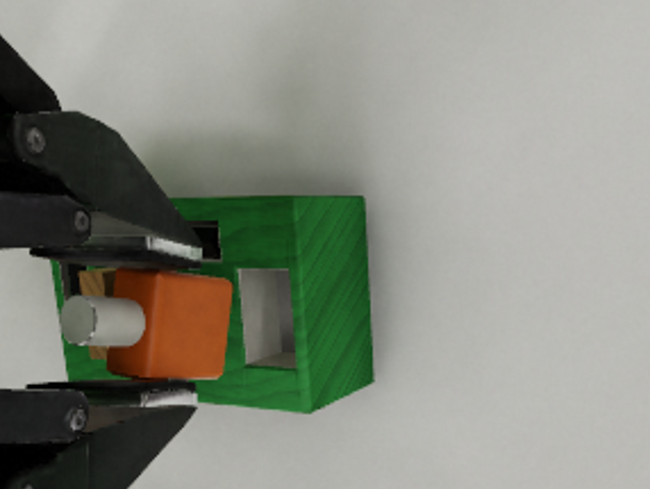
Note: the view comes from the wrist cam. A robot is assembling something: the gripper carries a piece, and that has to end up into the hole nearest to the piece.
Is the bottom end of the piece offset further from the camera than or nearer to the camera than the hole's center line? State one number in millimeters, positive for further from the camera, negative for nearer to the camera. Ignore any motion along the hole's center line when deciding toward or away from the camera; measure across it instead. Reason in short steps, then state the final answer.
Leading end at [210, 326], hole at [265, 318]
Gap along the axis ≈ 15.8 mm
Pushed straight in, it lands at [253, 316]
Its miss has a component of 10.9 px further from the camera
Scale that way ≈ 3.06 px/mm
Offset = 10.9 / 3.06 = 3.6 mm
Final answer: +3.6
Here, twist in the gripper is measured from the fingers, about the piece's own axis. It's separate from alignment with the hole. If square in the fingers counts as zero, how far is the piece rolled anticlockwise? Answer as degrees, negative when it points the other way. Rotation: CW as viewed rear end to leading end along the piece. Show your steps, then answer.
Across its leading end, its midline runs from [205, 373] to [216, 279]
Square in the fingers, that would run from [209, 373] to [212, 279]
So it's rolled about 6° clockwise
Final answer: -6
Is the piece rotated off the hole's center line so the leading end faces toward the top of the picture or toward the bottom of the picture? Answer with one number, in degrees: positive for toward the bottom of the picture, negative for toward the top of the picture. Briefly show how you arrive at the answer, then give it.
Leading end at [210, 326]
30 mm back along its center line: [103, 321]
If it were straight, that would be at [106, 351]
The difference has a component of 29.8 px toward the top of the picture
At about 4.98 px/mm, that's 29.8 / 4.98 = 6.0 mm
Its rear end leans asin(6.0 / 30) = 12° that way, so its leading end points toward the bottom of the picture
Final answer: +12
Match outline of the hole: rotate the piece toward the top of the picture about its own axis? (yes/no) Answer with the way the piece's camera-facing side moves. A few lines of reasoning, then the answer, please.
Across its leading end, its midline runs from [205, 373] to [216, 279]
Matched to the hole, that would run from [208, 373] to [213, 279]
So it's rolled about 5° toward the bottom of the picture
Final answer: Yes
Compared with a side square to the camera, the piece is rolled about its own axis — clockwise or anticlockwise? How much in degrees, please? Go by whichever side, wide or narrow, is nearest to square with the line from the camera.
5° clockwise
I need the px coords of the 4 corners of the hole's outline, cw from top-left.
[234, 267], [287, 268], [295, 369], [243, 365]
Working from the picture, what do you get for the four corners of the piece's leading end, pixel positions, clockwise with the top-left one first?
[195, 276], [237, 282], [226, 377], [185, 369]
